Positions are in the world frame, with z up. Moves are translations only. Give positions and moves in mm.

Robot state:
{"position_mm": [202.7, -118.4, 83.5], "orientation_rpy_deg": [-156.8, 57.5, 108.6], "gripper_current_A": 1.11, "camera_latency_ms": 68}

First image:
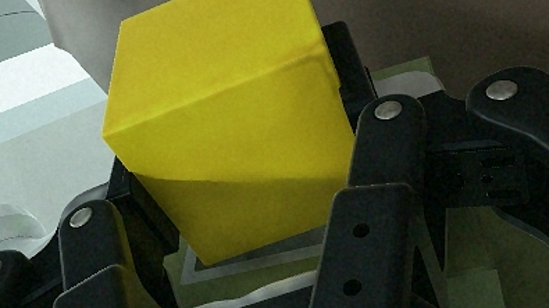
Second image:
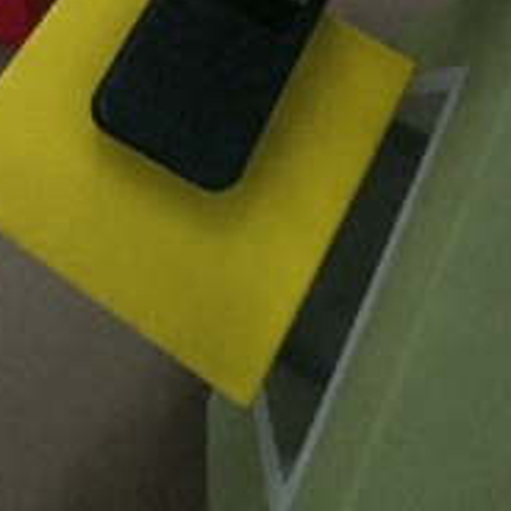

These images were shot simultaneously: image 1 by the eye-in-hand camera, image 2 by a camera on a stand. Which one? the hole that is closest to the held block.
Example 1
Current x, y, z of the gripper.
[202.7, -118.4, 83.5]
